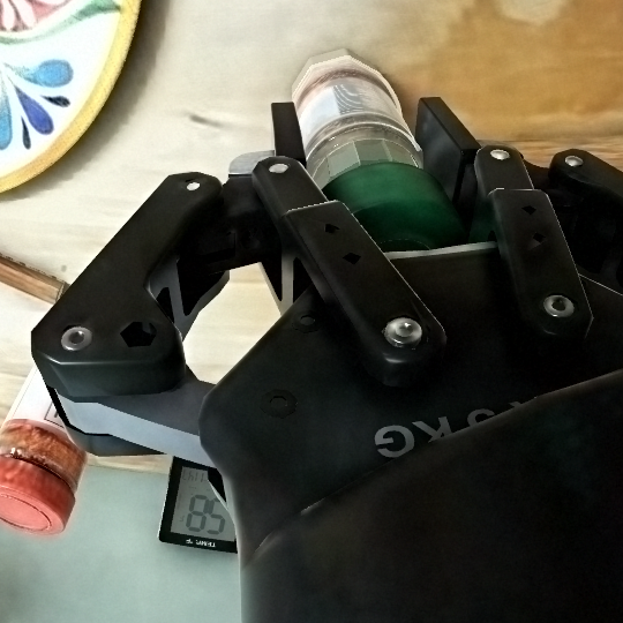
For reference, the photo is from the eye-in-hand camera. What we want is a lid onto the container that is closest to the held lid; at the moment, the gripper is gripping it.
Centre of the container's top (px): (374, 214)
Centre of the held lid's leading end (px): (377, 223)
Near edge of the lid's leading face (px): (359, 165)

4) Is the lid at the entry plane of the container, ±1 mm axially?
No
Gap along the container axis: 9 mm
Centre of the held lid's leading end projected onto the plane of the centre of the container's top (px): (372, 207)

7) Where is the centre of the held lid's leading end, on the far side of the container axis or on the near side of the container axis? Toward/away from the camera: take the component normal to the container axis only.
Near side

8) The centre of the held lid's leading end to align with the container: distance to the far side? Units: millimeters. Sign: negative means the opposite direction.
2

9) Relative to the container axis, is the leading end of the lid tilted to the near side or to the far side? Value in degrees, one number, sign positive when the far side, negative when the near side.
-9

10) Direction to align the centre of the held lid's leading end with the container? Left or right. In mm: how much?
0 mm

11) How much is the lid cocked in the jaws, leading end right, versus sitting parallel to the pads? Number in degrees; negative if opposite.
1
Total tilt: 9°
